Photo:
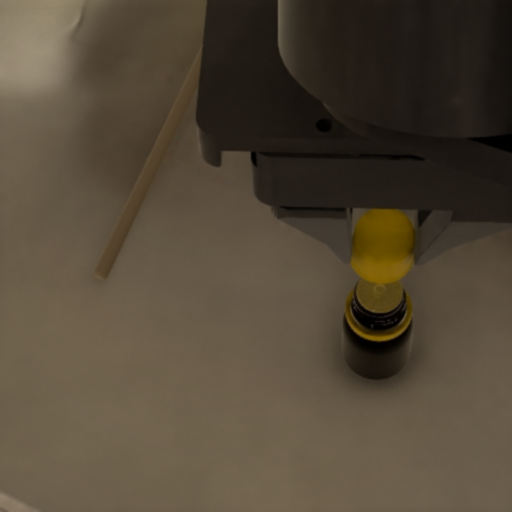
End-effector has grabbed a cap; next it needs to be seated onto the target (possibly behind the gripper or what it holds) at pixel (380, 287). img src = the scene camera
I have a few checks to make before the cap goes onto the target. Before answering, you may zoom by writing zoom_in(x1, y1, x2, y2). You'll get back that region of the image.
zoom_in(320, 170, 450, 300)
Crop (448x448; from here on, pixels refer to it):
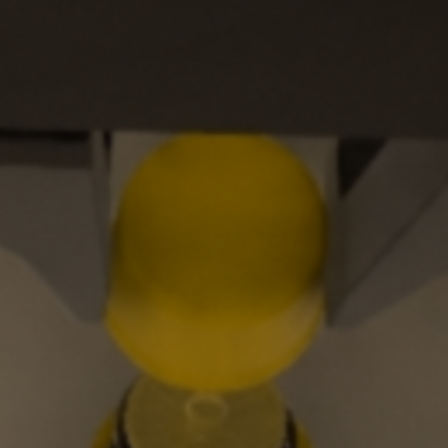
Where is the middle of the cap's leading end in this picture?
(211, 282)
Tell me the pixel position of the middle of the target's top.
(206, 403)
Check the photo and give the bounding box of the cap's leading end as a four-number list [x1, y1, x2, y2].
[97, 173, 326, 392]
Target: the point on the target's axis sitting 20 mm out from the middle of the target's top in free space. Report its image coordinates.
(213, 301)
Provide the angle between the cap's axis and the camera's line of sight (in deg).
16
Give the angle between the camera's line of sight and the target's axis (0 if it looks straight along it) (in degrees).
28
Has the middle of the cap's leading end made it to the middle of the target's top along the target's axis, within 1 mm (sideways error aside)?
No
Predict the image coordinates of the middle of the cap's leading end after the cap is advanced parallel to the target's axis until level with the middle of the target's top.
(208, 336)
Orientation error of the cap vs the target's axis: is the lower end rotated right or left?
Left
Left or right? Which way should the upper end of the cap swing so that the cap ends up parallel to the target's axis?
Left
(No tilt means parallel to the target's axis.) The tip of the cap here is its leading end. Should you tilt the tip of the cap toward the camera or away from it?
toward
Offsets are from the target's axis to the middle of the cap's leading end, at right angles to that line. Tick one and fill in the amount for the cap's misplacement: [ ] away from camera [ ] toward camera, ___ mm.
Away from camera, 7.4 mm
